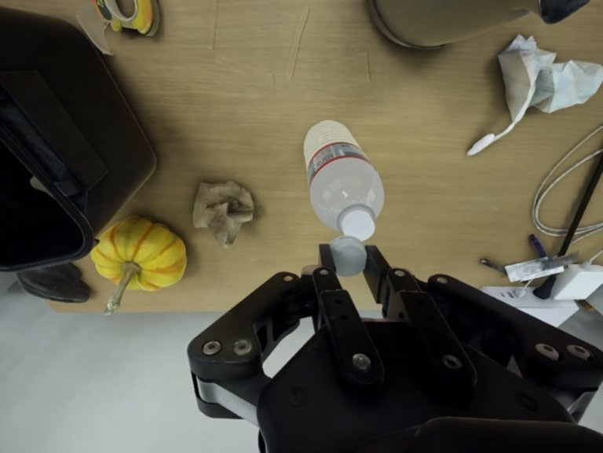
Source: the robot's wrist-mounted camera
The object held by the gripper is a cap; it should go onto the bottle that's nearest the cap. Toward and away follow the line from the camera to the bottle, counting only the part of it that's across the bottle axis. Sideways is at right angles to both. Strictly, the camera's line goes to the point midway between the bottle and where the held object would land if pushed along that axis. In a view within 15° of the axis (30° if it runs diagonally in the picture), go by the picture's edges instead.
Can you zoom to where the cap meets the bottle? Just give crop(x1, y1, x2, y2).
crop(290, 190, 390, 290)
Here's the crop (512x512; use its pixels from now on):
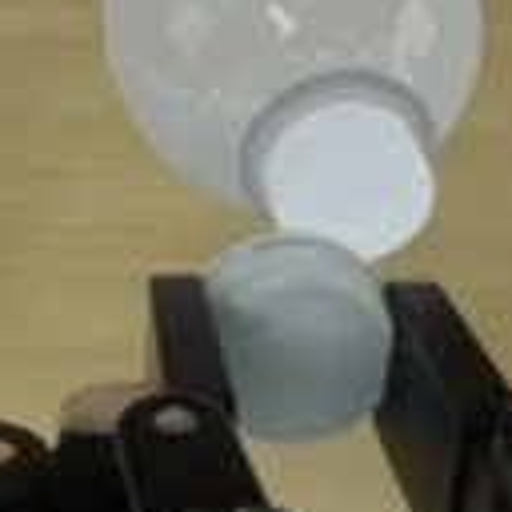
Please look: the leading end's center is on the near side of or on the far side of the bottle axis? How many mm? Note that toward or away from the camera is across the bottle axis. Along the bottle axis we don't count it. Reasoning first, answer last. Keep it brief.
Leading end at (283, 319), bottle at (354, 204)
Gap along the axis ≈ 8.8 mm
Pushed straight on, it lands at (272, 278)
Its miss has a component of 46.9 px to the far side
Scale that way ≈ 5.33 px/mm
Offset = 46.9 / 5.33 = 8.8 mm
So: 8.8 mm to the far side
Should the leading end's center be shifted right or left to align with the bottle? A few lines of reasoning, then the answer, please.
Leading end at (283, 319), bottle at (354, 204)
Gap along the axis ≈ 8.8 mm
Pushed straight on, it lands at (272, 278)
Its miss has a component of 100.3 px left
Scale that way ≈ 7.12 px/mm
Offset = 100.3 / 7.12 = 14.1 mm
So: Right
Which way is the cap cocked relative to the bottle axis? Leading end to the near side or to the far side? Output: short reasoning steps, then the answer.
If it were straight, the cap would be seen about 44° from end-on
It's seen about 33° from end-on
Its rear end leans 44 - 33 = 11° to the near side, so its leading end points to the far side
So: Far side
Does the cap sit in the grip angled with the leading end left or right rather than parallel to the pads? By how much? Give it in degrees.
0 deg
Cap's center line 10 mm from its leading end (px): (294, 359)
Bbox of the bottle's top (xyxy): [275, 139, 435, 265]
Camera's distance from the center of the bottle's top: 17.8 cm
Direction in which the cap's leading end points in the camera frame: [0.02, -0.43, 0.90]
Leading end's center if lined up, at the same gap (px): (369, 244)
